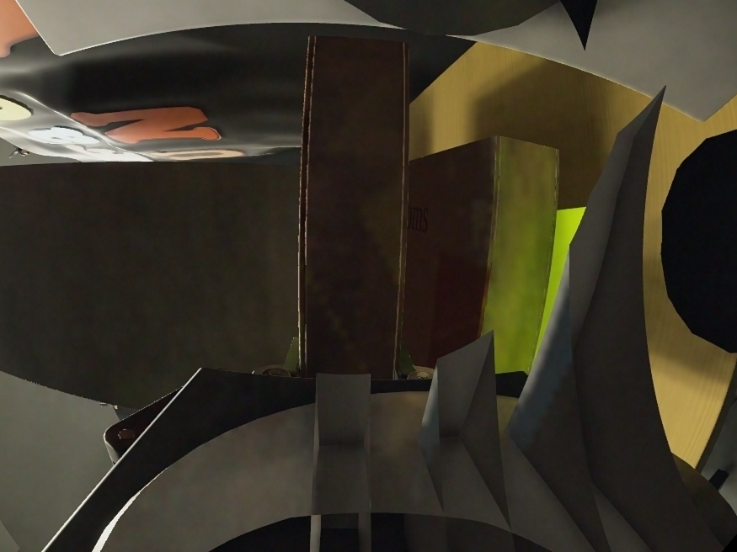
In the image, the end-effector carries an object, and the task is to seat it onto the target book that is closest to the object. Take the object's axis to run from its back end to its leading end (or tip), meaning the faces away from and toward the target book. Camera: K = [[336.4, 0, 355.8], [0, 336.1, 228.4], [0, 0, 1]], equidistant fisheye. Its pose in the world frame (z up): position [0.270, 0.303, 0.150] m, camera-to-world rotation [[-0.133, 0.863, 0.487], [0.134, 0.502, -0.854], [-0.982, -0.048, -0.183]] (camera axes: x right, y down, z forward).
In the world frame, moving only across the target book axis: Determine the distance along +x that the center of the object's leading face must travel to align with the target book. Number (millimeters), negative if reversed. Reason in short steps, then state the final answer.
Move toward the bottom of the picture ≈ 12.7 mm, along [0.70, 0.71, 0.00]
Move to the far side ≈ 10.7 mm, along [0.71, -0.70, 0.00]
x: 12.7 × 0.7 + 10.7 × 0.71 = 16.5 mm
Answer: 16.5
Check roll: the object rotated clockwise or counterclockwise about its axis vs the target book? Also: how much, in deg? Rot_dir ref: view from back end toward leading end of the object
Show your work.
Across its leading end, its midline runs from (362, 465) to (375, 102)
Matched to the target book, that would run from (361, 462) to (376, 100)
So it's rolled about 1° counterclockwise
Answer: 1° counterclockwise
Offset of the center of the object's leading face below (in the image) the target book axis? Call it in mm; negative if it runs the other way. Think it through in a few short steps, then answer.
Leading end at (369, 311), target book at (411, 328)
Gap along the axis ≈ 32.7 mm
Pushed straight on, it lands at (416, 310)
Its miss has a component of 18.2 px toward the top of the picture
Scale that way ≈ 1.43 px/mm
Offset = 18.2 / 1.43 = 12.7 mm
Answer: -12.7
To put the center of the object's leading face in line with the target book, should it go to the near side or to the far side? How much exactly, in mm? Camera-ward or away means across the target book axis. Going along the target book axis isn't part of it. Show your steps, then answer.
Leading end at (369, 311), target book at (411, 328)
Gap along the axis ≈ 32.7 mm
Pushed straight on, it lands at (416, 310)
Its miss has a component of 5.4 px to the near side
Scale that way ≈ 0.51 px/mm
Offset = 5.4 / 0.51 = 10.6 mm
Answer: 10.6 mm to the far side
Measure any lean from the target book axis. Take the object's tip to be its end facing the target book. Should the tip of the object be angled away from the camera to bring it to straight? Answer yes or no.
yes
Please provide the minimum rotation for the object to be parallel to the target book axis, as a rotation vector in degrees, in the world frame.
[-3, -3, 0]
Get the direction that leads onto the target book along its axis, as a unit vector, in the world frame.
[0.00, 0.00, -1.00]
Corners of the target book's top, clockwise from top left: (391, 165), (496, 133), (426, 530), (371, 403)
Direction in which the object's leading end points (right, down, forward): [0.99, 0.02, 0.11]
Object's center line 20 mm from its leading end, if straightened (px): (339, 311)
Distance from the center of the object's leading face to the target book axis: 16.6 mm
